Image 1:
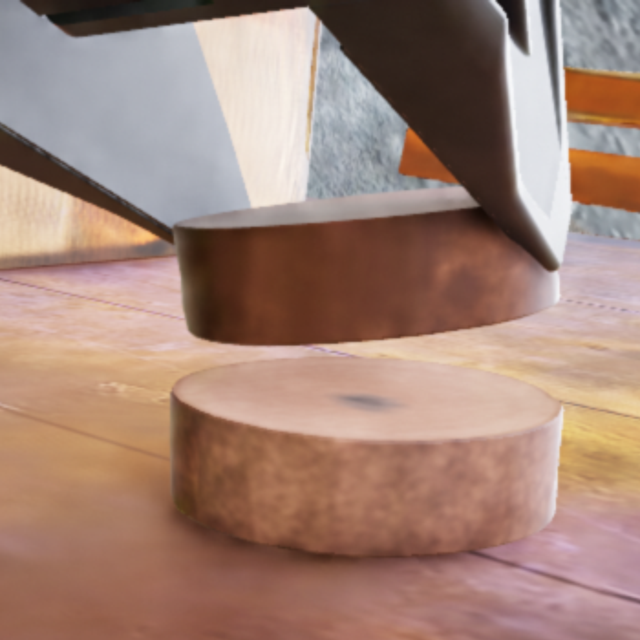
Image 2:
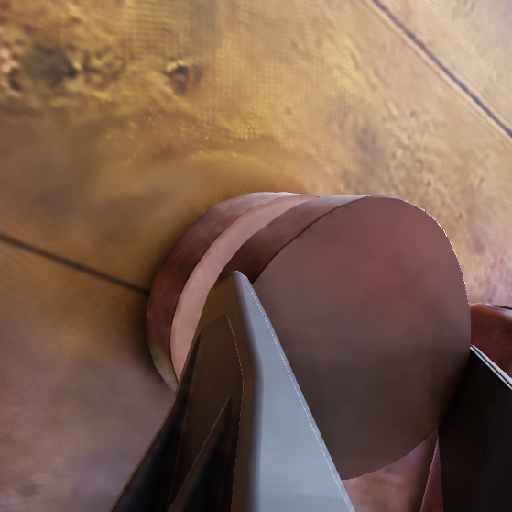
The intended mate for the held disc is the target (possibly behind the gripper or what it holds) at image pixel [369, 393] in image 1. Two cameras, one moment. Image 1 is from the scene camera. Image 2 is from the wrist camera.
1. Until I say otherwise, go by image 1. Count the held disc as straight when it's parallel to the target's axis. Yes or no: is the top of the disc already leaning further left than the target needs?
yes
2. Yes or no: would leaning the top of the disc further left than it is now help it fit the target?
no
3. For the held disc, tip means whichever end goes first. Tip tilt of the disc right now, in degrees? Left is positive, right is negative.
-9°
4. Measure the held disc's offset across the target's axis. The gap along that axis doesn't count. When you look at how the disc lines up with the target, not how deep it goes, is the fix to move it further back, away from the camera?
No
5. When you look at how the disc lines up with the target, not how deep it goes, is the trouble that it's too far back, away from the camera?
Yes
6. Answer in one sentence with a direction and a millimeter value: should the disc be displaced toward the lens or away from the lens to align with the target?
It should be displaced 1 mm toward the lens.
